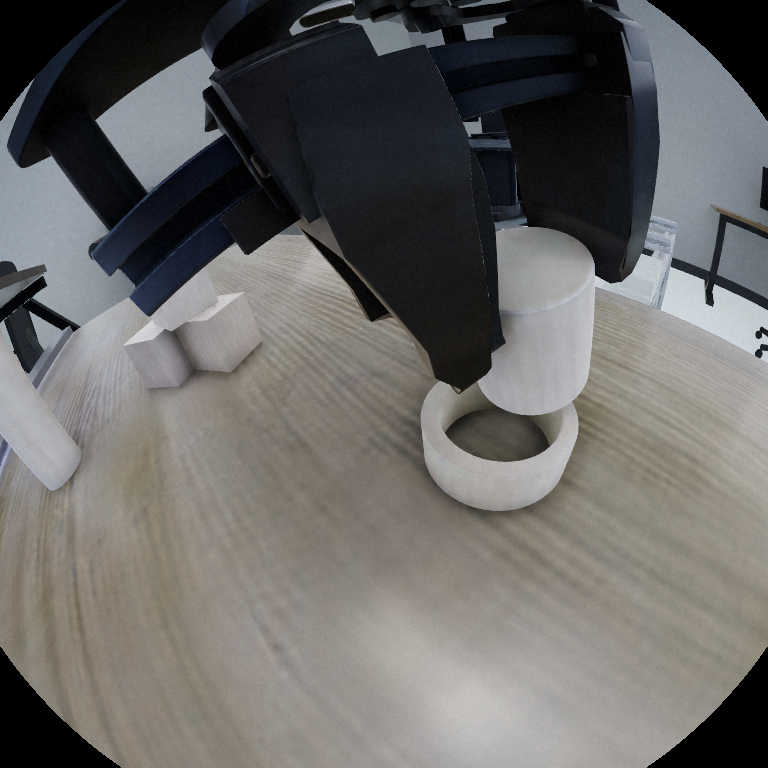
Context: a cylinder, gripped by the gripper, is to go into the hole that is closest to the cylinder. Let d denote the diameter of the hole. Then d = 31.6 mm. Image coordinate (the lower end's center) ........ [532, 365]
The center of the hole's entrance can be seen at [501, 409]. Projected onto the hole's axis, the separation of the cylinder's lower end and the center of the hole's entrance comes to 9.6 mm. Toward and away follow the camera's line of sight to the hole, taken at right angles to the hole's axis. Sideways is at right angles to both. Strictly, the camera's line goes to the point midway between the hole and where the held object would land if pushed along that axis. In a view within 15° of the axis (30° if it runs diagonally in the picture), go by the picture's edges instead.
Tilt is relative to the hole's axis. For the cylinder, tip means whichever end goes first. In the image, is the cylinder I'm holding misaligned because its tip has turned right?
Yes
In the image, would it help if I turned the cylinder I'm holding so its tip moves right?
No
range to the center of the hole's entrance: 8.2 cm
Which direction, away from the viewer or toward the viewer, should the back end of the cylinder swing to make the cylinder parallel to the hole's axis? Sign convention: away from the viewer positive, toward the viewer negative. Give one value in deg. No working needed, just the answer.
+16
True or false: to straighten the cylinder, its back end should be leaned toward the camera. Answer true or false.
false
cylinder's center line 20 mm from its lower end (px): [524, 302]
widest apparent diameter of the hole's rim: 124 px
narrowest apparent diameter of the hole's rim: 88 px
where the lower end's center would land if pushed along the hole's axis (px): [527, 394]
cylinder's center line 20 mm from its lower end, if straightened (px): [540, 289]
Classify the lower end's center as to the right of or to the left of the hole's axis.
right
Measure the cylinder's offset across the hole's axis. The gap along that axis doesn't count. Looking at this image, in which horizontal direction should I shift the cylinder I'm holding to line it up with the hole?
To the left.
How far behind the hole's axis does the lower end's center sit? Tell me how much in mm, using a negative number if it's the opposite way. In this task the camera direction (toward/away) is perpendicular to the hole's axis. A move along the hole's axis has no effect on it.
+7.3
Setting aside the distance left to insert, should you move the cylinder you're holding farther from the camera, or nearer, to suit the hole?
Nearer
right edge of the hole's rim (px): [562, 419]
